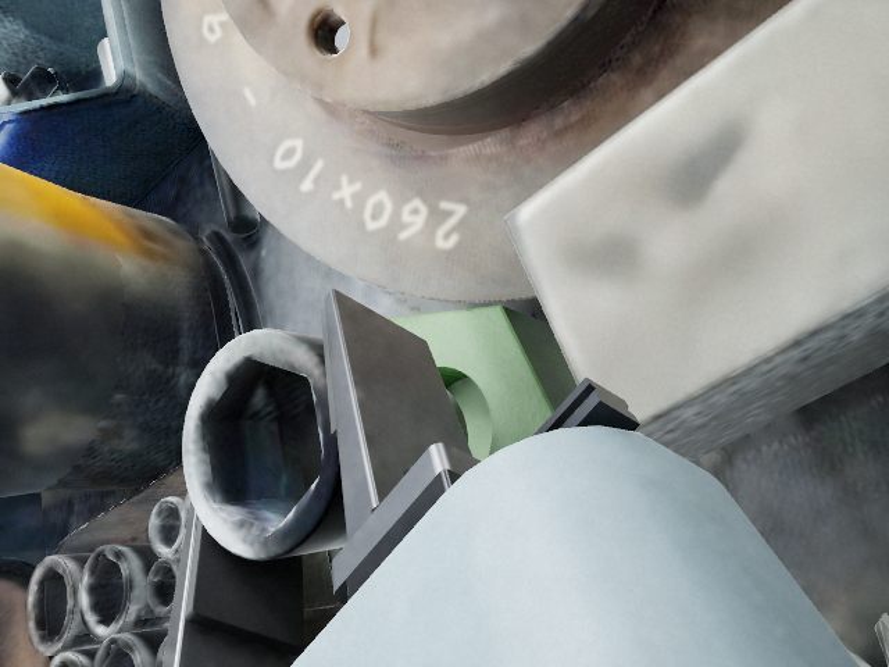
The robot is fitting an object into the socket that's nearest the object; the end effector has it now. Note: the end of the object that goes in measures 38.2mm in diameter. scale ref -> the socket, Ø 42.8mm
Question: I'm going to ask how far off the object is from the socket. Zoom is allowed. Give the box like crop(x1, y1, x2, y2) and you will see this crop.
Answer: crop(180, 237, 610, 667)
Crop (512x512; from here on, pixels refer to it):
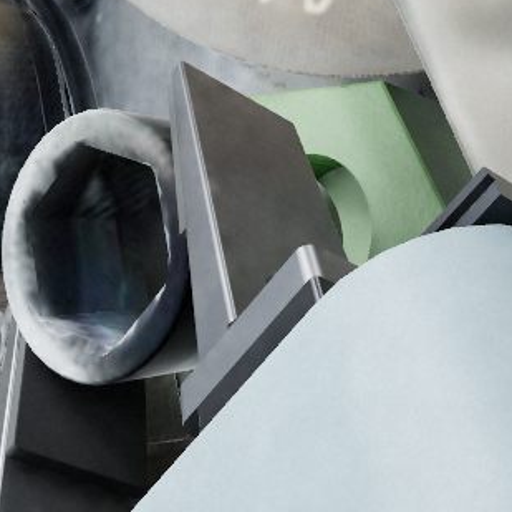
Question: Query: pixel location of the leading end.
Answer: (280, 243)
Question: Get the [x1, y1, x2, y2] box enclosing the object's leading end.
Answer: [220, 167, 345, 321]
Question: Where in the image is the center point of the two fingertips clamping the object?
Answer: (153, 205)
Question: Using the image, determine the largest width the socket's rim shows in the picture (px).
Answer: 161 px
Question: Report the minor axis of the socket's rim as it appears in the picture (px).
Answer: 127 px
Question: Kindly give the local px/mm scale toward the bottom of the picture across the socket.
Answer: 3.7
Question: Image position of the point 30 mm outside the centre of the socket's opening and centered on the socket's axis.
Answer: (230, 223)
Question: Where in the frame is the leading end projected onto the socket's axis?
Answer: (264, 227)
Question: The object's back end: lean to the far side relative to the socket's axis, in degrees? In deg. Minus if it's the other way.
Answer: -3
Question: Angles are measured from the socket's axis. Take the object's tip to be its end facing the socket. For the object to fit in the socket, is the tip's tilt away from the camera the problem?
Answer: Yes
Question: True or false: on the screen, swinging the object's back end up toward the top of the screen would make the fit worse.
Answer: False
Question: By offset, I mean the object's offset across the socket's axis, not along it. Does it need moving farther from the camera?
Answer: Yes.
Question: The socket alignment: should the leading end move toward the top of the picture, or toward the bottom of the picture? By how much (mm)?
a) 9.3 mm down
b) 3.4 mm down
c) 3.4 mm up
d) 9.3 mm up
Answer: c
